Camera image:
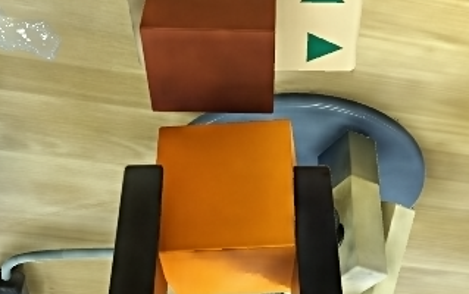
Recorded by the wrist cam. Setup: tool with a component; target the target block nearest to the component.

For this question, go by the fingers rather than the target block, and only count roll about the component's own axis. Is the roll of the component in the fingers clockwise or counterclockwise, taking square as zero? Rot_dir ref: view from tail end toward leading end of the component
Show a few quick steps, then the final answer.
Across its leading end, its midline runs from (171, 156) to (294, 148)
Square in the fingers, that would run from (170, 152) to (294, 152)
So it's rolled about 7° counterclockwise
Answer: Counterclockwise
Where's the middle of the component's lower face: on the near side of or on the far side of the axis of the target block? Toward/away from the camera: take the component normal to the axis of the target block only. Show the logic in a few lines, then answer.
Leading end at (233, 152), target block at (210, 74)
Gap along the axis ≈ 8.3 mm
Pushed straight on, it lands at (235, 120)
Its miss has a component of 44.3 px to the far side
Scale that way ≈ 3.14 px/mm
Offset = 44.3 / 3.14 = 14.1 mm
Answer: Far side
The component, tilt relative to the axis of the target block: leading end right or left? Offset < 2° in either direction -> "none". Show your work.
Leading end at (233, 152)
20 mm back along its center line: (231, 246)
If it were straight, that would be at (227, 239)
The difference has a component of 5.2 px right
At about 5.32 px/mm, that's 5.2 / 5.32 = 1.0 mm
Its tail end leans asin(1.0 / 20) = 3° that way, so its leading end points left
Answer: Left
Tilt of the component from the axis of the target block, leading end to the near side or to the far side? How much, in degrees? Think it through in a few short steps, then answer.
If it were straight, the component would be seen about 54° from end-on
It's seen about 62° from end-on
Its tail end leans 62 - 54 = 8° to the far side, so its leading end points to the near side
Answer: Near side, 8°
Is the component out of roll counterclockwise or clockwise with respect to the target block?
Counterclockwise
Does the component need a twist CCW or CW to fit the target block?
It needs a 6° twist CW.
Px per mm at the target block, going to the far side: 3.4
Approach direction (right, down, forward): [0.00, -0.72, 0.69]
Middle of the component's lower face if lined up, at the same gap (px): (206, 106)
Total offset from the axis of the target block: 15.3 mm
